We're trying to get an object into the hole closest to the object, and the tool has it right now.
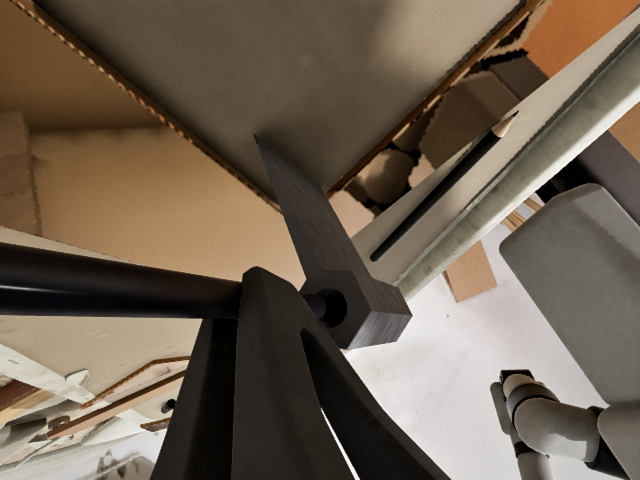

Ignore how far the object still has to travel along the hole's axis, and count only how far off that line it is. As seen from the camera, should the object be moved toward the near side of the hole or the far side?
near
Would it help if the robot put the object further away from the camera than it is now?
No
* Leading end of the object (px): [316, 307]
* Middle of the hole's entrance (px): [328, 307]
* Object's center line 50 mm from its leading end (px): [189, 296]
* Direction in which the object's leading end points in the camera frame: [0.41, 0.20, 0.89]
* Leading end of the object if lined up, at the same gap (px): [325, 307]
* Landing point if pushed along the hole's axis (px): [319, 307]
